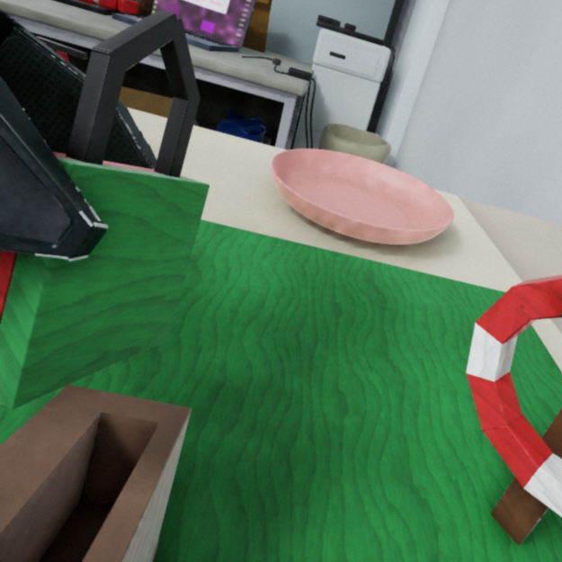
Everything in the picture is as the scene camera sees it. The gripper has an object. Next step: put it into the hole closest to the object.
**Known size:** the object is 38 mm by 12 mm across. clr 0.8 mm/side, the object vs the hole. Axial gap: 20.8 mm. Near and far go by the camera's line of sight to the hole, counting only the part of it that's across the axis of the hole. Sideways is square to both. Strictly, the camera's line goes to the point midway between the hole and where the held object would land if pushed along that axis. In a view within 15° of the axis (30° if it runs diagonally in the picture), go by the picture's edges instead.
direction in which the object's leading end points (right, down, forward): [-0.27, 0.96, 0.05]

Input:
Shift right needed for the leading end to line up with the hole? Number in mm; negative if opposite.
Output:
6.2

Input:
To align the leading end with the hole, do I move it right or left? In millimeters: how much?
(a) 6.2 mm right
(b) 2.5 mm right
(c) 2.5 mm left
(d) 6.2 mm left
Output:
a
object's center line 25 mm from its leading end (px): [114, 234]
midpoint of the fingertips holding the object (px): [139, 232]
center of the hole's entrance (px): [91, 474]
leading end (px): [83, 357]

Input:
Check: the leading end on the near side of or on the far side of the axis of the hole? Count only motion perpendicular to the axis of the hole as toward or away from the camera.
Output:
far side

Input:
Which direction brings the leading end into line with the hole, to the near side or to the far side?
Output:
near side
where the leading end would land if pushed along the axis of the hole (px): [59, 456]

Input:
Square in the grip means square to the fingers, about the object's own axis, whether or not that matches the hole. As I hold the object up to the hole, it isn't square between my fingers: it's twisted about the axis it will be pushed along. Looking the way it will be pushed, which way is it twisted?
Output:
Clockwise

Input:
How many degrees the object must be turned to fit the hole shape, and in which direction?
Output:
19° counterclockwise

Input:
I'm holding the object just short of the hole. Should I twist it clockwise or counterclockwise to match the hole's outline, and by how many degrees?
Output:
Counterclockwise, 19 degrees.

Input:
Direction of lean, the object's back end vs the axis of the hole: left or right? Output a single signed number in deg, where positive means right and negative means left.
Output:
1
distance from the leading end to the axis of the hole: 8.3 mm
